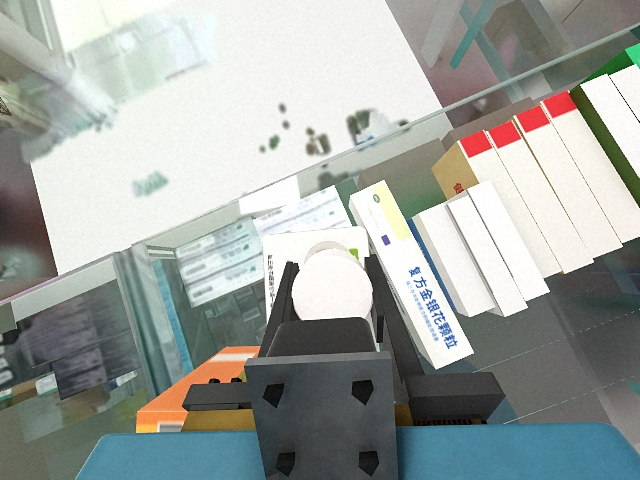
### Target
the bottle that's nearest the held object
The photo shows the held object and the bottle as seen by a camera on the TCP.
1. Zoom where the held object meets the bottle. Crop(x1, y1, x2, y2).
crop(290, 210, 420, 340)
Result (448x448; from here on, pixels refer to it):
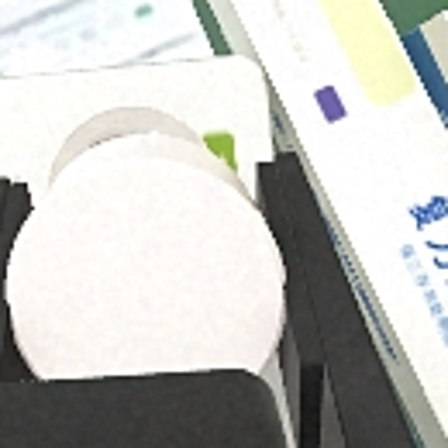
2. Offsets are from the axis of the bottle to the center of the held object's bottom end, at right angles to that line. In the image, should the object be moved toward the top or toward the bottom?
Top
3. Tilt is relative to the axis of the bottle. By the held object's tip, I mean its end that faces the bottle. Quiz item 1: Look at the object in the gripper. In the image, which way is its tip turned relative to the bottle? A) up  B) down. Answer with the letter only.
A
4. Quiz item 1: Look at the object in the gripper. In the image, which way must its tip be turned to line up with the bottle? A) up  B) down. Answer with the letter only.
B
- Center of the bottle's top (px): [127, 190]
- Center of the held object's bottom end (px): [148, 247]
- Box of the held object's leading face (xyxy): [35, 134, 264, 358]
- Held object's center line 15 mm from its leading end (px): [146, 273]
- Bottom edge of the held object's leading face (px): [149, 358]
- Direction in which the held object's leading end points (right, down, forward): [0.08, -0.09, 0.99]
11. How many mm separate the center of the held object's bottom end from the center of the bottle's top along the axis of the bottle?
Can't tell exactly from nearly end-on: probably 14 to 31 mm. A side view would help.
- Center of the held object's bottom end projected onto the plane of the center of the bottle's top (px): [151, 240]
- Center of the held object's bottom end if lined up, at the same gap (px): [120, 191]
